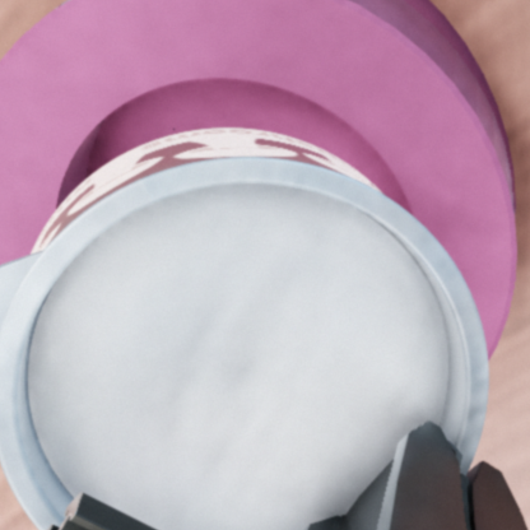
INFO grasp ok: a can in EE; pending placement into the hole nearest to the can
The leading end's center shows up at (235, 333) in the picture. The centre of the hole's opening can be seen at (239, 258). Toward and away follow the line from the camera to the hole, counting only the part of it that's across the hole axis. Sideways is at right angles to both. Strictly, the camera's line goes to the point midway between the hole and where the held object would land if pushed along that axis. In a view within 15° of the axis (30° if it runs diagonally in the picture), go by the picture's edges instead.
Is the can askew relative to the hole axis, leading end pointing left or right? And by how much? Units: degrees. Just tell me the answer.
left, 9°
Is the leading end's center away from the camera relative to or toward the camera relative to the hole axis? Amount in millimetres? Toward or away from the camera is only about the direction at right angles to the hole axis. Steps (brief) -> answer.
Leading end at (235, 333), hole at (239, 258)
Gap along the axis ≈ 33.0 mm
Pushed straight in, it lands at (267, 250)
Its miss has a component of 18.7 px toward the camera
Scale that way ≈ 4.79 px/mm
Offset = 18.7 / 4.79 = 3.9 mm
=> toward, 3.9 mm
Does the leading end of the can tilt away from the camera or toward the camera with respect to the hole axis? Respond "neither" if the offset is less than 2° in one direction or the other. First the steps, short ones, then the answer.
Leading end at (235, 333)
30 mm back along its center line: (250, 398)
If it were straight, that would be at (196, 435)
The difference has a component of 47.8 px toward the camera
At about 5.98 px/mm, that's 47.8 / 5.98 = 8.0 mm
Its rear end leans asin(8.0 / 30) = 15° that way, so its leading end points away from the camera
=> away
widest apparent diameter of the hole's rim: 373 px
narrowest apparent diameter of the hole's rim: 322 px
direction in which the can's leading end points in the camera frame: [-0.26, -0.35, 0.90]
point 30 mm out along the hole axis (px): (207, 334)
